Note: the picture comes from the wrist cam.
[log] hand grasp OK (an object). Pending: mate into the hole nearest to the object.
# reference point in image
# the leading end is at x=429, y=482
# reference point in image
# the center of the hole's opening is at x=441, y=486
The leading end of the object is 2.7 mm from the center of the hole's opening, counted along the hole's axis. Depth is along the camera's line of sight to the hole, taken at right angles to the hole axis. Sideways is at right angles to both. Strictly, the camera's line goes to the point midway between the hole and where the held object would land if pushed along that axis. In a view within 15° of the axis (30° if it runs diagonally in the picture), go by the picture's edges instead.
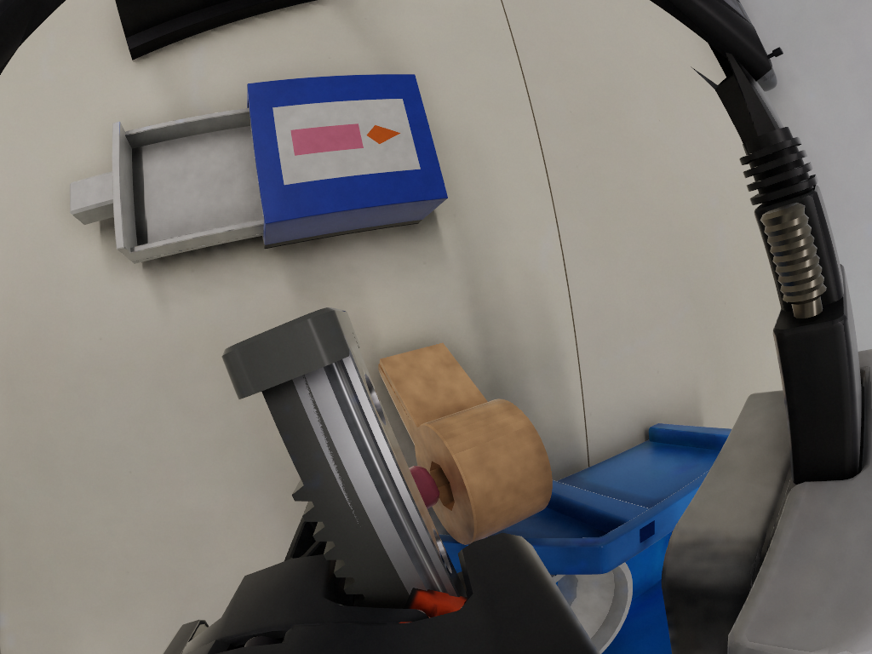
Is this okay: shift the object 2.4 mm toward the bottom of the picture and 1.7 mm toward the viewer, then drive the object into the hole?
Not yet. Swing the object's rear end 9 deg toward the top of the picture, pivoting on its leading end. Then make that move, and slide it straight in.
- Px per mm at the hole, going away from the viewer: 1.0
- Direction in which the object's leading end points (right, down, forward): [0.83, -0.35, 0.44]
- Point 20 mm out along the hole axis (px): x=381, y=507
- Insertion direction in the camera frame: [0.90, -0.22, 0.39]
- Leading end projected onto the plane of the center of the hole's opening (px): x=437, y=479
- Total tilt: 9 deg
